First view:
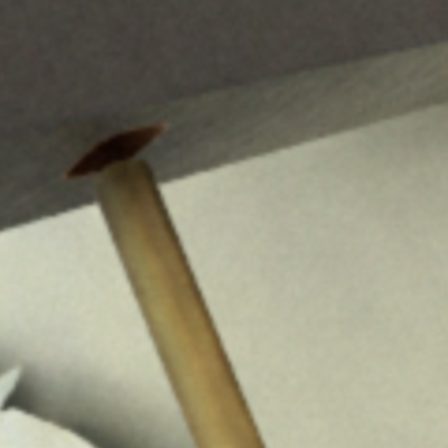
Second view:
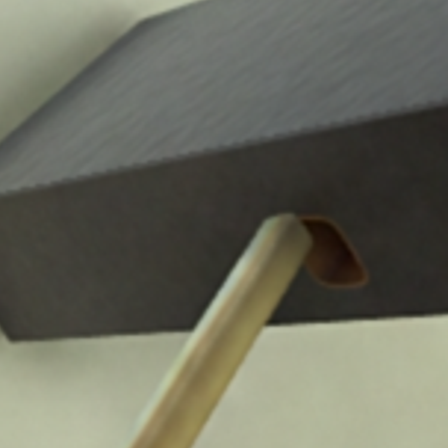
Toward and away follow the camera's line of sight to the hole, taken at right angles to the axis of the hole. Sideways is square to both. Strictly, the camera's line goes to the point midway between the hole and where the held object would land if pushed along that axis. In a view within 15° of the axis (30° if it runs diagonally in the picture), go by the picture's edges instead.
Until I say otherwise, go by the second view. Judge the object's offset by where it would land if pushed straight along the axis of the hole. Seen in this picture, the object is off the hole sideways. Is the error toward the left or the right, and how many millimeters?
Toward the left, 3.8 mm

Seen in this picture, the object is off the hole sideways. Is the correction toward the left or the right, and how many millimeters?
Toward the right, 3.8 mm

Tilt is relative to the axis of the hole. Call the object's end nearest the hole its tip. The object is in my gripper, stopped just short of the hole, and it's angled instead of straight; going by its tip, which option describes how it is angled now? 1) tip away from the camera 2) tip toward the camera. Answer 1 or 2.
1

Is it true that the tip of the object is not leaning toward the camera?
Yes

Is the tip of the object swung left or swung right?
It's swung left.

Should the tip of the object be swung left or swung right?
It should be swung right.
